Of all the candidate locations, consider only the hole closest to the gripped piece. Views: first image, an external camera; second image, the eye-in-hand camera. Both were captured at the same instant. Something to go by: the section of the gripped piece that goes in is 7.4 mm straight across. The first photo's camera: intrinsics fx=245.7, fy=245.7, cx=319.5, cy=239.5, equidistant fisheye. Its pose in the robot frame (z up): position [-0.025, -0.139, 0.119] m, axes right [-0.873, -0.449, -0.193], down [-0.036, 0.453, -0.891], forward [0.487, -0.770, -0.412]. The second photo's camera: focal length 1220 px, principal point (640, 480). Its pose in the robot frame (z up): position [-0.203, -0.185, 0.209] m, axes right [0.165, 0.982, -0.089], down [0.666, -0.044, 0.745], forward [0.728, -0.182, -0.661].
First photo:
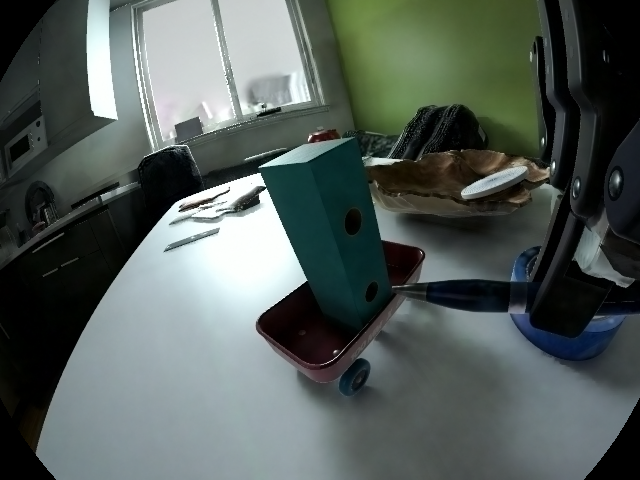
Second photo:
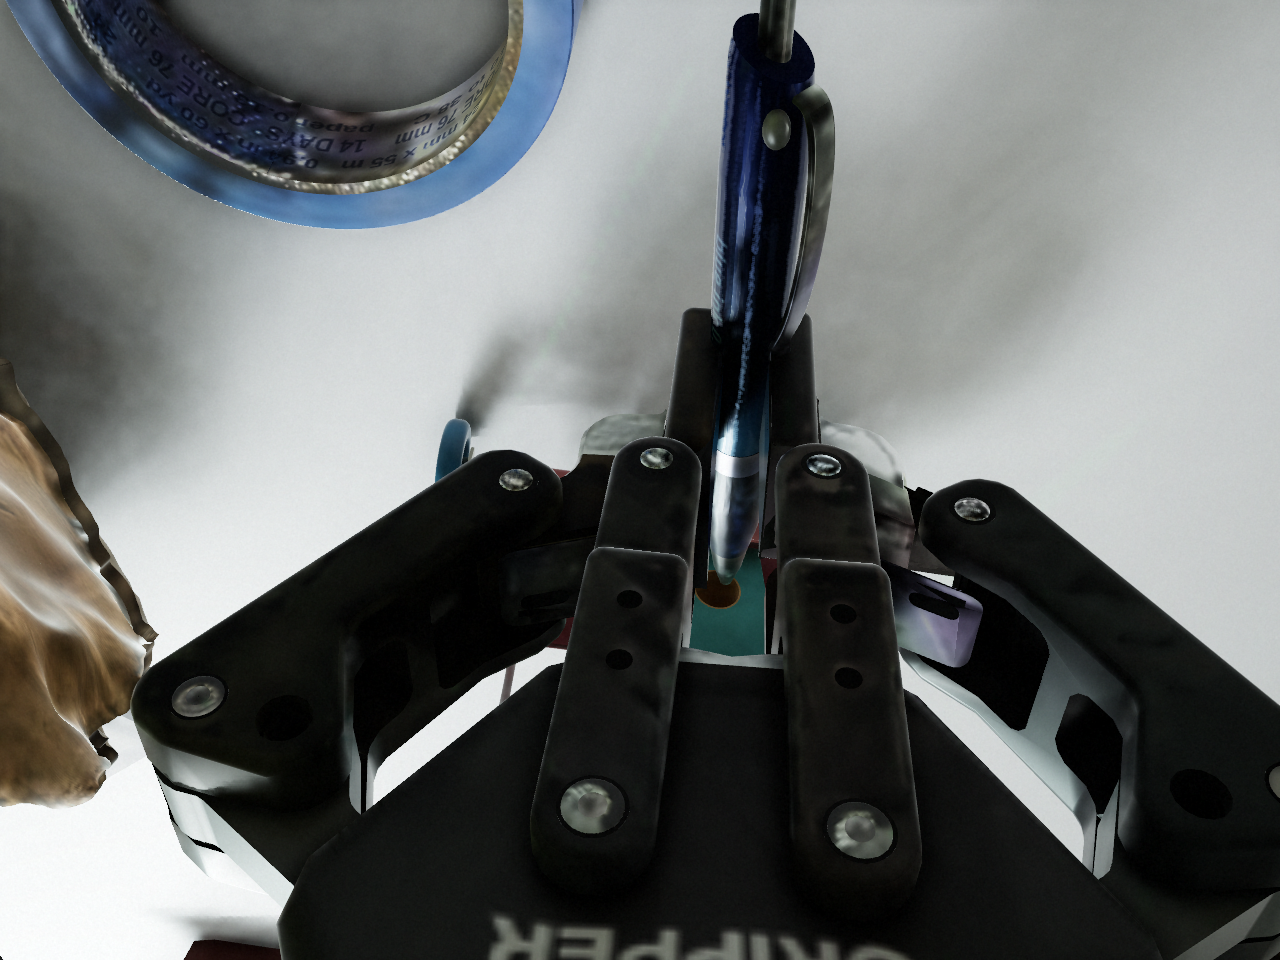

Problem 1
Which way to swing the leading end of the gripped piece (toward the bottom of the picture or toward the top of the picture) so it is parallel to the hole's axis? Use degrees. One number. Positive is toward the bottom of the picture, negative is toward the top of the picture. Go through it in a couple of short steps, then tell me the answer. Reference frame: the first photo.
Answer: Leading end at (392, 289)
50 mm back along its center line: (522, 297)
If it were straight, that would be at (517, 326)
The difference has a component of 29.4 px toward the top of the picture
At about 3.07 px/mm, that's 29.4 / 3.07 = 9.6 mm
Its tail end leans asin(9.6 / 50) = 11° that way, so its leading end points toward the bottom of the picture
Answer: -11
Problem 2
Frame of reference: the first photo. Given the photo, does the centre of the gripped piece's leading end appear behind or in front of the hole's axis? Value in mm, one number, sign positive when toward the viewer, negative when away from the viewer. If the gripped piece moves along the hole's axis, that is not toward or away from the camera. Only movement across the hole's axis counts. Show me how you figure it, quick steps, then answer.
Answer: The first photo: leading end at (392, 289), hole at (371, 291)
The second photo: leading end at (725, 579), hole at (717, 589)
Let g be the gap along the axis, d the offset away from the first photo's camera, and s the offset downward in the first photo
s ≈ -3.9 mm
In the first photo it looks 7.5 mm out along the axis: 0.87 g + 0.49 d + 0.01 s = 7.5
In the second photo it looks 1.0 mm across the axis (right is positive): -0.85 d + 0.53 s = 1.0
Solving: g = 10.7 mm, d = -3.6 mm
Answer: 3.6
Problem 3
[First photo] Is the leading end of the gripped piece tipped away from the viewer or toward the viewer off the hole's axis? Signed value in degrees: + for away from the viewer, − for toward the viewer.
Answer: -1
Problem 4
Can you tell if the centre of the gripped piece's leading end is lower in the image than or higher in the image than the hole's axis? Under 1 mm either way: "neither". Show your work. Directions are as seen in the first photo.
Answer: Leading end at (392, 289), hole at (371, 291)
Gap along the axis ≈ 10.7 mm
Pushed straight in, it lands at (370, 281)
Its miss has a component of 9.1 px toward the top of the picture
Scale that way ≈ 2.36 px/mm
Offset = 9.1 / 2.36 = 3.9 mm
Answer: higher
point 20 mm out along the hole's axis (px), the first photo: (413, 306)
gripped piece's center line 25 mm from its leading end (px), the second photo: (731, 514)
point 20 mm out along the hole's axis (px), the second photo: (735, 531)
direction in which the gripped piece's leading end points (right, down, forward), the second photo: [0.01, 0.56, 0.83]
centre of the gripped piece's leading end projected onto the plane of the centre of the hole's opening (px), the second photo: (715, 609)
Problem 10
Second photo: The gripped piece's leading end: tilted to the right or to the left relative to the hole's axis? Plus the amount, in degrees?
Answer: 6° right
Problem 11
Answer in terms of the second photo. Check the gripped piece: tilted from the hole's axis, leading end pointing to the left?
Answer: no
